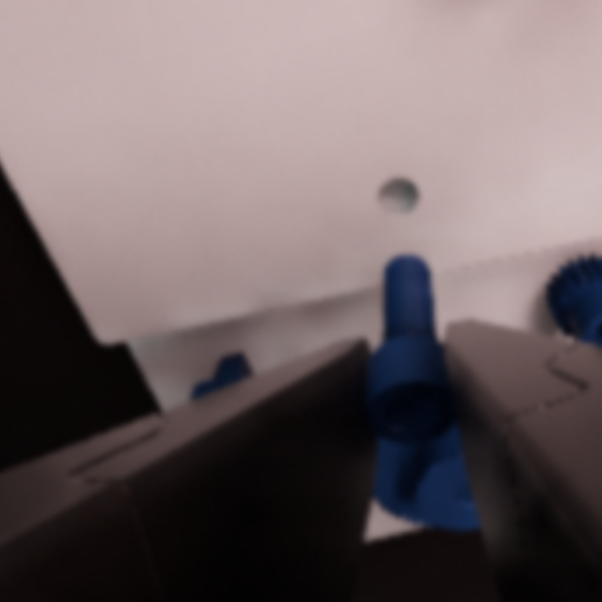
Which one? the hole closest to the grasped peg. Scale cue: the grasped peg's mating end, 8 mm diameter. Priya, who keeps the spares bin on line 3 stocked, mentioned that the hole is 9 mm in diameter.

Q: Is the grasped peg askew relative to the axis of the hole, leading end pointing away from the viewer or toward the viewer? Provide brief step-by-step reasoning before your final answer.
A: If it were straight, the grasped peg would be seen about 36° from end-on
It's seen about 40° from end-on
Its back end leans 40 - 36 = 4° away from the viewer, so its leading end points toward the viewer
Final answer: Toward

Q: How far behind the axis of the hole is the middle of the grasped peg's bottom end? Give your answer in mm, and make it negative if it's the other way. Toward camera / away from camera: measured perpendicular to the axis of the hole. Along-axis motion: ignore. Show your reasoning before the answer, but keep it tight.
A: Leading end at [407, 272], hole at [398, 197]
Gap along the axis ≈ 31.0 mm
Pushed straight in, it lands at [394, 190]
Its miss has a component of 7.7 px toward the viewer
Scale that way ≈ 4.02 px/mm
Offset = 7.7 / 4.02 = 1.9 mm
Final answer: -1.9

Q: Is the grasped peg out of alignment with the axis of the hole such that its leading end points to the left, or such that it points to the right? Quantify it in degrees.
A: 4° right

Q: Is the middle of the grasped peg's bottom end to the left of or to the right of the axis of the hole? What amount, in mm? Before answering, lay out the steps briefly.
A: Leading end at [407, 272], hole at [398, 197]
Gap along the axis ≈ 31.0 mm
Pushed straight in, it lands at [394, 190]
Its miss has a component of 2.7 px to the left
Scale that way ≈ 4.55 px/mm
Offset = 2.7 / 4.55 = 0.6 mm
Final answer: 0.6 mm left

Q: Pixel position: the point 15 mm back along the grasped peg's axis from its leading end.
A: [410, 338]

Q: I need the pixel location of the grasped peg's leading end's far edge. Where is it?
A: [410, 290]

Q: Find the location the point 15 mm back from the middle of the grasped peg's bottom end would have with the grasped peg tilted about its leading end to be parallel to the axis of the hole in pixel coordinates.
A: [416, 331]
